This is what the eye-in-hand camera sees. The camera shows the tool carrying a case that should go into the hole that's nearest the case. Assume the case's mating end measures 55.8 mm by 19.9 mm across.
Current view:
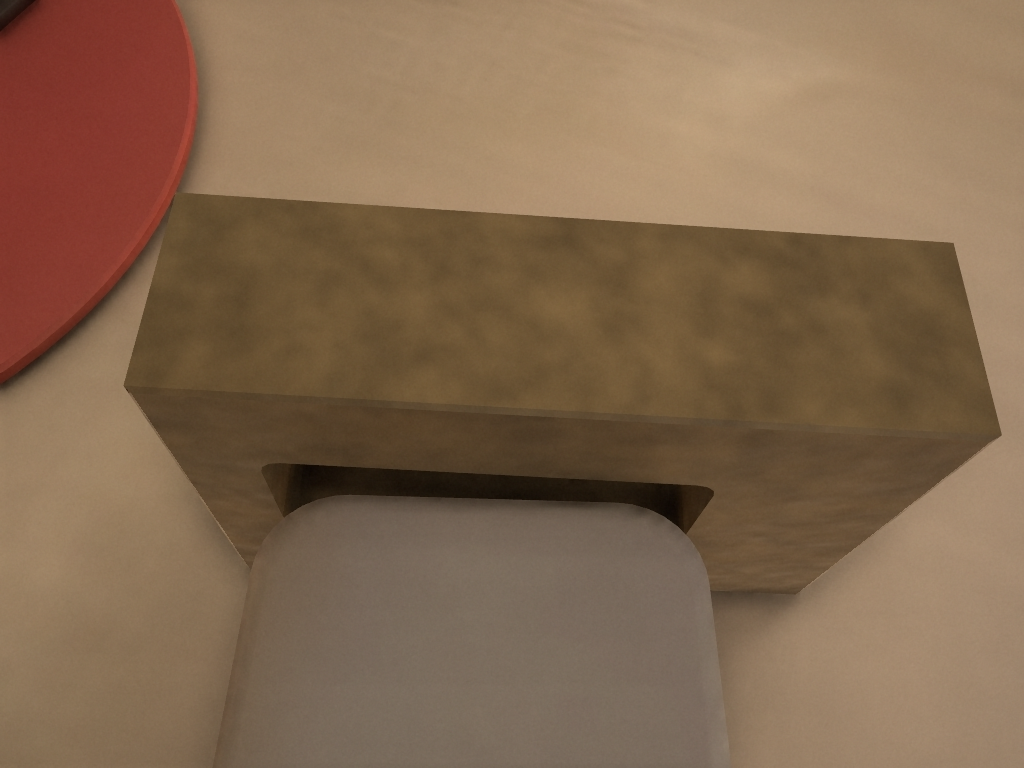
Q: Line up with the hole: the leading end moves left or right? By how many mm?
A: Right, 0.3 mm

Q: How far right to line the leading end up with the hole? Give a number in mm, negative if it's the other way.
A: 0.3

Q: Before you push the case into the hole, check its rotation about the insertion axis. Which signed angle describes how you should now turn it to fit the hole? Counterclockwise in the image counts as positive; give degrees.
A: -2°

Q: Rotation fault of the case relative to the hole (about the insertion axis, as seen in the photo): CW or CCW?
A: CCW

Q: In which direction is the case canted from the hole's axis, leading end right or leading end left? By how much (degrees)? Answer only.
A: Left, 1°

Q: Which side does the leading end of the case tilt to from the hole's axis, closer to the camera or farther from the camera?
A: Farther

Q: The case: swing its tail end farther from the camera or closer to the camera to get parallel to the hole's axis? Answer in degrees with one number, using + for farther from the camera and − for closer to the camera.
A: 7

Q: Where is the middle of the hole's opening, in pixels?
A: (487,506)

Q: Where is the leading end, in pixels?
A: (484,526)

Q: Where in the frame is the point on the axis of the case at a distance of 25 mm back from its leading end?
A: (476,717)

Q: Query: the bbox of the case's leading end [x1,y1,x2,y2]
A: [305, 486, 662, 560]

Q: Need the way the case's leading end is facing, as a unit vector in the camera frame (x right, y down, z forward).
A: [0.02, -0.82, 0.58]

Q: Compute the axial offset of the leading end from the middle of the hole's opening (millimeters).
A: 3.1 mm

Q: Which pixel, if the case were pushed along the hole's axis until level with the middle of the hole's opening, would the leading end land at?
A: (485,504)

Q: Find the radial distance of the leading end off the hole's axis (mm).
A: 0.7 mm
